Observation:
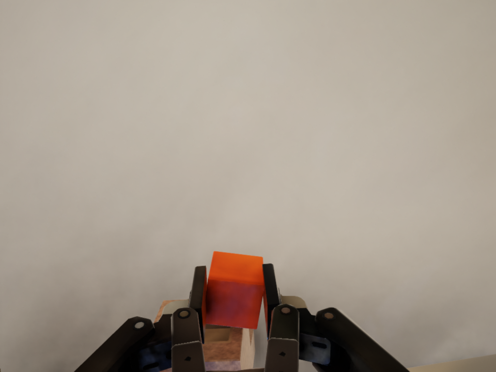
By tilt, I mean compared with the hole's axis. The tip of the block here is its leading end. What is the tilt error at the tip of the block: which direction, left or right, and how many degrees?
Left, 12°
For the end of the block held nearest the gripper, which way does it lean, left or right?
right
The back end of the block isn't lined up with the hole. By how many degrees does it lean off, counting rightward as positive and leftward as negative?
+12°
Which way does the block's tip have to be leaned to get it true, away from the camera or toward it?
Toward
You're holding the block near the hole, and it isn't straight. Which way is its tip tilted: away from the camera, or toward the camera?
away
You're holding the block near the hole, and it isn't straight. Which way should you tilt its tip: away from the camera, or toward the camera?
toward
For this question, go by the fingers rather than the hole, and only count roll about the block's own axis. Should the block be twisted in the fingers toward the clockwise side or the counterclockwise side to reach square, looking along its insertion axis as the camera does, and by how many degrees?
the counterclockwise side, 3 degrees
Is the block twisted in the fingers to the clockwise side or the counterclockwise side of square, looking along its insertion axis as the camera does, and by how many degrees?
the clockwise side, 3 degrees
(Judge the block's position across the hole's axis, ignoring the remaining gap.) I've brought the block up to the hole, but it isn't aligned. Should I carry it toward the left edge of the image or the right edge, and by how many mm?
The left edge, 16.4 mm
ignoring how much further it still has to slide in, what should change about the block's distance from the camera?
make it farther
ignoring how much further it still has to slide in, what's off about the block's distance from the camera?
it's too close
